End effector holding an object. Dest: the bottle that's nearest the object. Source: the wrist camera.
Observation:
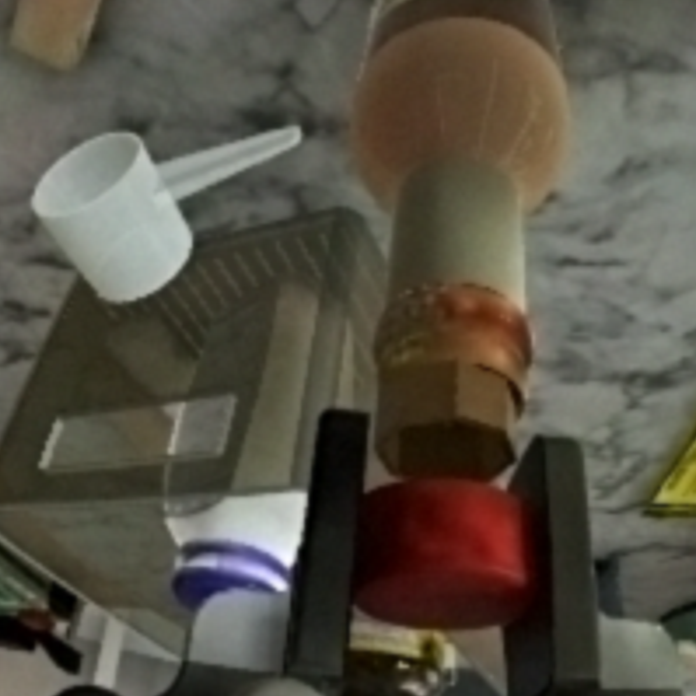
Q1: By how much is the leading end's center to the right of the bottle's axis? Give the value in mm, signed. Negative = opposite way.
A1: -0.5

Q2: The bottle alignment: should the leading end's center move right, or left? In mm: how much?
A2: Right, 0.5 mm

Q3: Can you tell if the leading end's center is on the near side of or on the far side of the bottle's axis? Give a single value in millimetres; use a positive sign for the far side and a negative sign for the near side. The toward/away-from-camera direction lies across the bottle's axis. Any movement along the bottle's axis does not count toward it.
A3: 2.7

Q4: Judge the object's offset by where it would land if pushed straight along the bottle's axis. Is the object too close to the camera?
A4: No.

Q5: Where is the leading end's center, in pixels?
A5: (439, 519)

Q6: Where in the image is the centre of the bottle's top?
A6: (444, 454)

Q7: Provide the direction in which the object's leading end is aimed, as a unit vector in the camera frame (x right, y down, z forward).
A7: [0.03, -0.70, 0.71]

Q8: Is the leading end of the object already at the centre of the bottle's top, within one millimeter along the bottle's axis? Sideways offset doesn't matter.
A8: No

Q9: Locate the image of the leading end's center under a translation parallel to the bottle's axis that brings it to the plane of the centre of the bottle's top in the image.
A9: (441, 463)
